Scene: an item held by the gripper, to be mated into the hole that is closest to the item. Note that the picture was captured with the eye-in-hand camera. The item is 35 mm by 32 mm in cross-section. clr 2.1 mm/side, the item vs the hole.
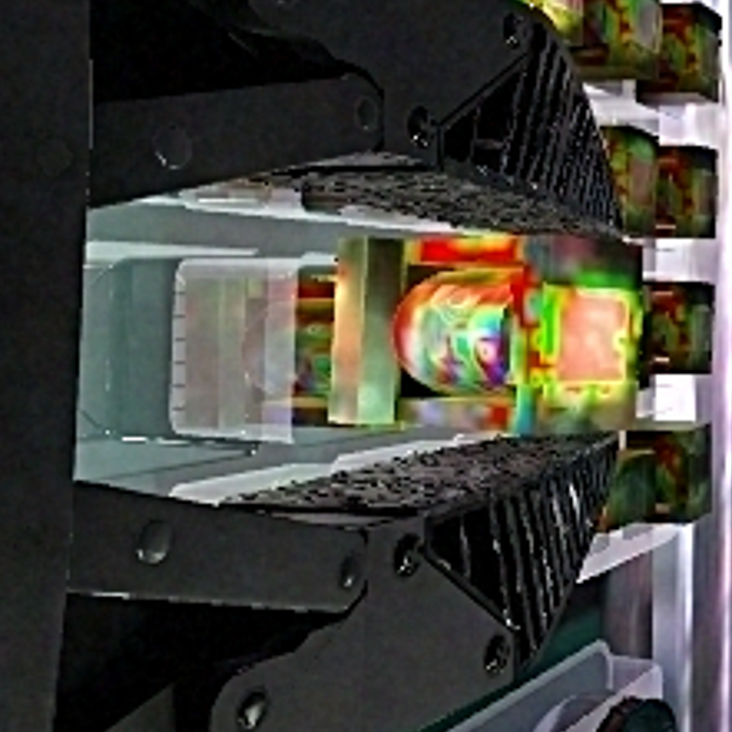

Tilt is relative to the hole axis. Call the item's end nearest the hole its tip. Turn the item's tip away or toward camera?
toward
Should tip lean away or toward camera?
toward
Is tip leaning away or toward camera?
away
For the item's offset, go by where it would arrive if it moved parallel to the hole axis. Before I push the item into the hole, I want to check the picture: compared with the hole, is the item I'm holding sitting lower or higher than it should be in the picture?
higher
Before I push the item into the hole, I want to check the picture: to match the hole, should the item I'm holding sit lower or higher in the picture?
lower
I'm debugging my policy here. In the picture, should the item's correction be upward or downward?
Downward
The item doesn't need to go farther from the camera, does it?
No, it doesn't.
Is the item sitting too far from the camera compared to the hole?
Yes
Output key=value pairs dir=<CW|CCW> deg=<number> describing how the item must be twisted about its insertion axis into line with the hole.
dir=CCW deg=2.0
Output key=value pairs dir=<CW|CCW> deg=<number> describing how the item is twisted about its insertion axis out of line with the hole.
dir=CW deg=2.0
